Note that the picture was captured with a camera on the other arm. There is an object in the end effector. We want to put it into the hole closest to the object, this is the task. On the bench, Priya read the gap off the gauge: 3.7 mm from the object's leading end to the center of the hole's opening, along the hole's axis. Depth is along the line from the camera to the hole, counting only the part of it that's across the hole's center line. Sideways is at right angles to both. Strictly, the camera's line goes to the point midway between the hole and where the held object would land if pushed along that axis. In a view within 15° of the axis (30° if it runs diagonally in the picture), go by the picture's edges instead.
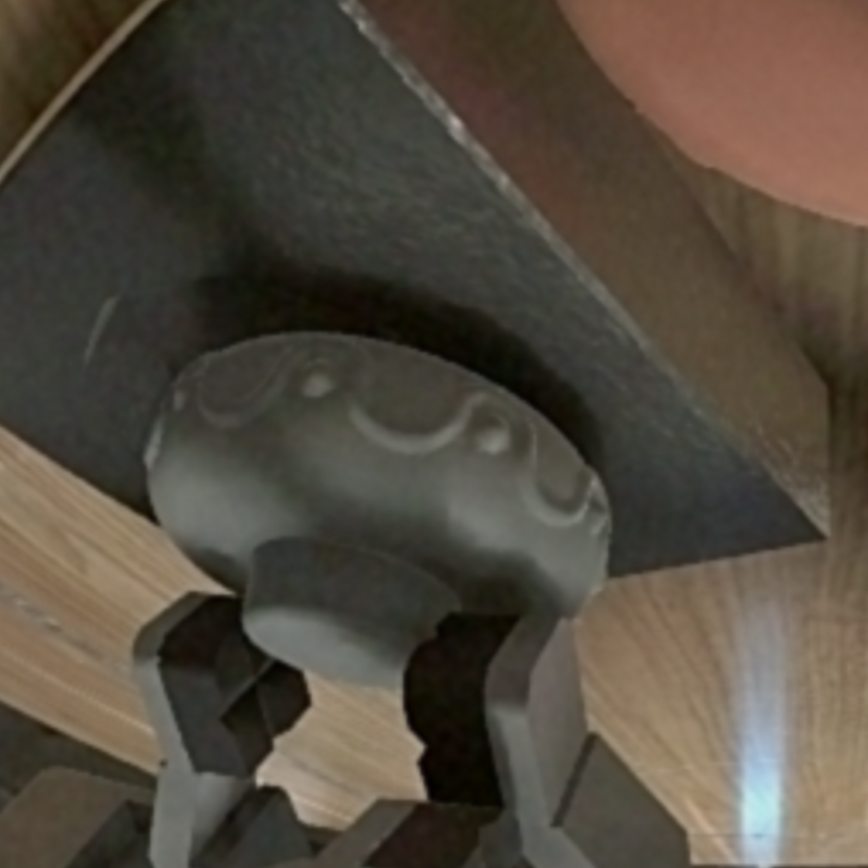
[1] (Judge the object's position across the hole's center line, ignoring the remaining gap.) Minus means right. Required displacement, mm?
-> 14 mm
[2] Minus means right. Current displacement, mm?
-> -14 mm
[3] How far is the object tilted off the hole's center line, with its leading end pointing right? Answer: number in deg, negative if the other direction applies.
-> 1
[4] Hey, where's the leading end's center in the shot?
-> [388, 460]
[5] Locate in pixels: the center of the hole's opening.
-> [291, 438]
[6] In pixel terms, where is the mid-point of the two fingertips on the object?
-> [328, 616]
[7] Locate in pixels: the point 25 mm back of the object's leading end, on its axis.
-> [344, 643]
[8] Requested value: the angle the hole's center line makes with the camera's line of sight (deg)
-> 63°
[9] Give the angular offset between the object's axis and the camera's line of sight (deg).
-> 62°
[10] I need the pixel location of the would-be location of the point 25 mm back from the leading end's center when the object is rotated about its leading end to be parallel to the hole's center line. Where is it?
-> [346, 643]
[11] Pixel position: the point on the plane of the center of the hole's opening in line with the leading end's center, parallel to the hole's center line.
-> [395, 436]
